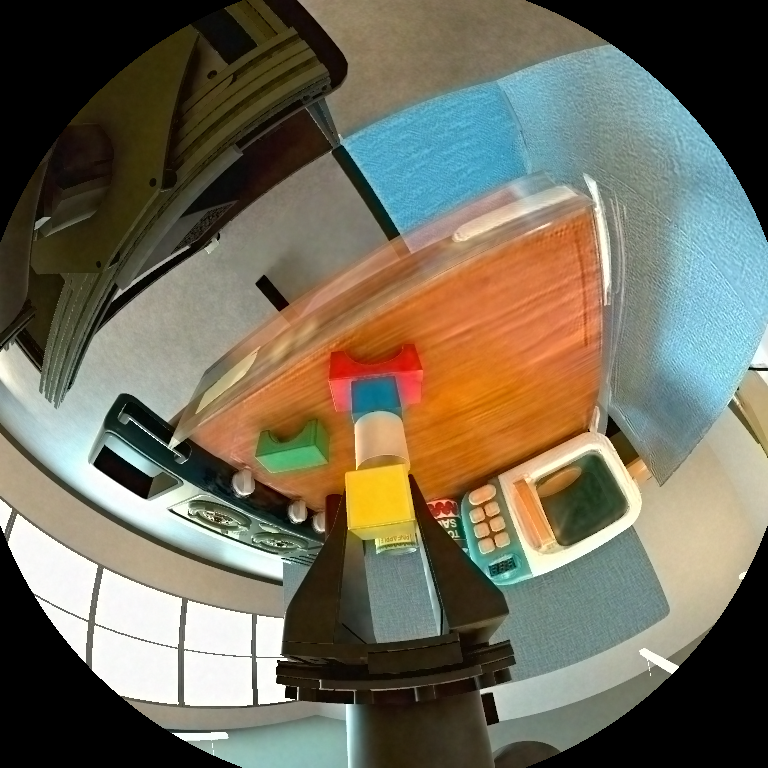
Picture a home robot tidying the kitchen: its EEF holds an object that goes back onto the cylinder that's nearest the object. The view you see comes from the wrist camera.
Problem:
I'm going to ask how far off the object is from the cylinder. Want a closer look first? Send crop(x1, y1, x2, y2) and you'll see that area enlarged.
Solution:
crop(300, 420, 440, 560)
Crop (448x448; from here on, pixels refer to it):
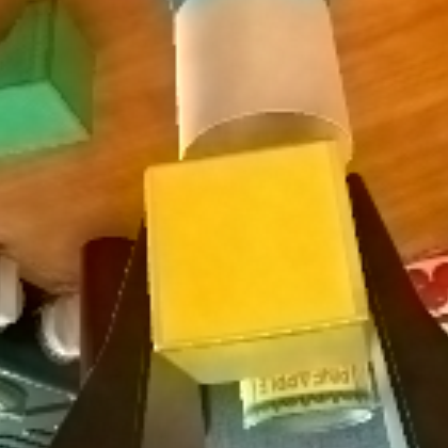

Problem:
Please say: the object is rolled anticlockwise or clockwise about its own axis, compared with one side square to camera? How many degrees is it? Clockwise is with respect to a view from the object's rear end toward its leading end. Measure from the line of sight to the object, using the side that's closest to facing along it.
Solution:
Anticlockwise, 6°

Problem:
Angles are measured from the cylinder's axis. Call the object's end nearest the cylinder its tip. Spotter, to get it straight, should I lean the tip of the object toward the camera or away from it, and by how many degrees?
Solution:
Away from the camera, 7°

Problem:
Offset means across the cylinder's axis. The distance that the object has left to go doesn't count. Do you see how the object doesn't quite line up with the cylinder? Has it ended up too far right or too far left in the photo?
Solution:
It's ended up too far left.

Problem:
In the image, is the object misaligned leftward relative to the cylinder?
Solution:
Yes

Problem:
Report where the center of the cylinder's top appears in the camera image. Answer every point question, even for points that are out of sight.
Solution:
[267, 160]

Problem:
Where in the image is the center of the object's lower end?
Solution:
[255, 186]

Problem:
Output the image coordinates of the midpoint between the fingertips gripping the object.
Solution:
[265, 212]

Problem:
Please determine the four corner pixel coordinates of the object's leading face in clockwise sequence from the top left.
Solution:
[141, 162], [337, 131], [351, 204], [188, 230]

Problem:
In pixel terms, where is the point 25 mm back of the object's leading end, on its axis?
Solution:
[274, 337]

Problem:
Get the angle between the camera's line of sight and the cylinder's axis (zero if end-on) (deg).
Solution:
59°

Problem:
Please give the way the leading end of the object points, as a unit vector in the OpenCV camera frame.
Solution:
[-0.12, -0.74, 0.66]

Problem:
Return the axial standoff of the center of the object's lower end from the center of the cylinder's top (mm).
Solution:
6 mm

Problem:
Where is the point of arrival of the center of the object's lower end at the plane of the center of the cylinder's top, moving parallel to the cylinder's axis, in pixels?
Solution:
[251, 154]

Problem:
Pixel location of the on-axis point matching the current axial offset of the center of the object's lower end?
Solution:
[271, 192]
